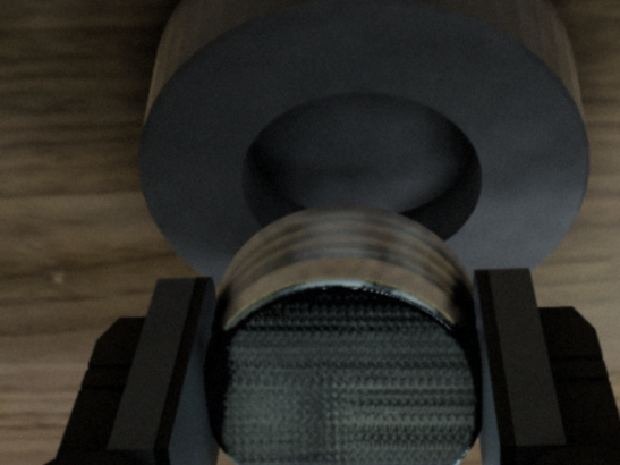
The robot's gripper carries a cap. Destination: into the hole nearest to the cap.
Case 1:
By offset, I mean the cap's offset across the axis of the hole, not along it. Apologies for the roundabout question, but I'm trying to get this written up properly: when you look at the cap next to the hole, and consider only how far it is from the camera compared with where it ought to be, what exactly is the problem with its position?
It's too close to the camera
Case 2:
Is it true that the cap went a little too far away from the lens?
No
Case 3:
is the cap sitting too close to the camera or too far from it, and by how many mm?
too close to the camera, 5.0 mm
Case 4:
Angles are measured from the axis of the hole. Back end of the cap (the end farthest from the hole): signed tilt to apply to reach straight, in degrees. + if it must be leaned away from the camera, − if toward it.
16°
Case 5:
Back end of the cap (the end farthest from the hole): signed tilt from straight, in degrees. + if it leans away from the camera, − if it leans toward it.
-16°
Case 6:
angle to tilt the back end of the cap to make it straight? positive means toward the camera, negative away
-16°
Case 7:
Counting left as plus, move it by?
-1.8 mm
